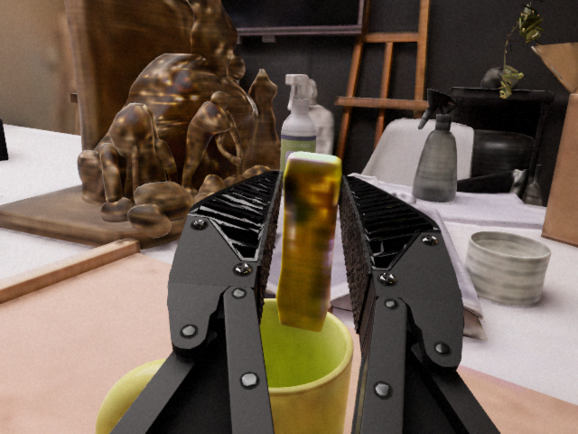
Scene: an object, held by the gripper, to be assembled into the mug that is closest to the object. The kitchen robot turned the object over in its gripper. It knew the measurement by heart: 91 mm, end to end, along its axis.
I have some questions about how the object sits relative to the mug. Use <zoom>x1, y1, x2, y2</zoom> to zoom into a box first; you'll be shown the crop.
<zoom>140, 94, 480, 434</zoom>
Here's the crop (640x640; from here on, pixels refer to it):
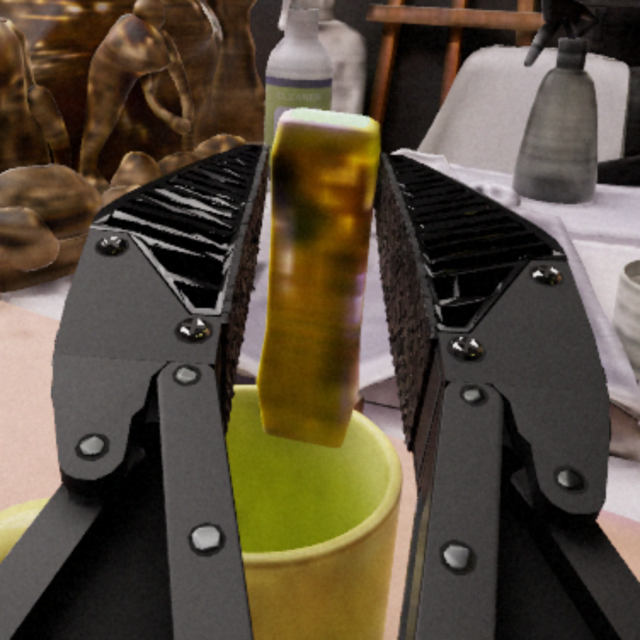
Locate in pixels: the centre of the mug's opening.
[253, 455]
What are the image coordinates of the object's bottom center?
[304, 433]
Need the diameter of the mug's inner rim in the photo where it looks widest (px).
278 px
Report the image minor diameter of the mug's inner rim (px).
162 px
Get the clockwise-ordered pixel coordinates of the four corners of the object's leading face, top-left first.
[268, 414], [346, 430], [341, 452], [260, 436]
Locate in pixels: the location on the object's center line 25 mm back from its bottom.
[309, 362]
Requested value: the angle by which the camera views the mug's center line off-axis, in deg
56°
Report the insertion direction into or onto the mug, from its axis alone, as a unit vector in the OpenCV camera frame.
[-0.04, 0.95, 0.31]
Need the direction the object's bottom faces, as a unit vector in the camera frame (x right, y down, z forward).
[-0.04, 0.86, 0.51]
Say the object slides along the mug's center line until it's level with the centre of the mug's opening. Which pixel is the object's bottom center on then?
[303, 442]
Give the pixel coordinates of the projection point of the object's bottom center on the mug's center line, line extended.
[254, 446]
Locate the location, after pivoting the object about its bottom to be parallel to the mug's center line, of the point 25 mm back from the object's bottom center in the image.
[308, 350]
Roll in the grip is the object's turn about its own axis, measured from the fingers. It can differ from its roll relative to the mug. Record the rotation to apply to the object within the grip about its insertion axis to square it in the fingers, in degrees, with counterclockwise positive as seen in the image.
+11°
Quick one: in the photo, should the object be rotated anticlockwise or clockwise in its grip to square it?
It should be rotated anticlockwise in its grip.
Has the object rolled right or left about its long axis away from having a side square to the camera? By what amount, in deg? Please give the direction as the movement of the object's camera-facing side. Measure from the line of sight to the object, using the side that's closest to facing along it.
left, 9°
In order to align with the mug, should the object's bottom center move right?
no
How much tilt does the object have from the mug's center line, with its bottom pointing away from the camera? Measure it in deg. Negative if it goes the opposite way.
12
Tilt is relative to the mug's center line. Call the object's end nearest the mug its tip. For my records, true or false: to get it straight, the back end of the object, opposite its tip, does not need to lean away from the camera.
False
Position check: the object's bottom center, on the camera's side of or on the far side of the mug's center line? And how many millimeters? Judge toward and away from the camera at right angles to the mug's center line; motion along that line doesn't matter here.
far side, 7.5 mm
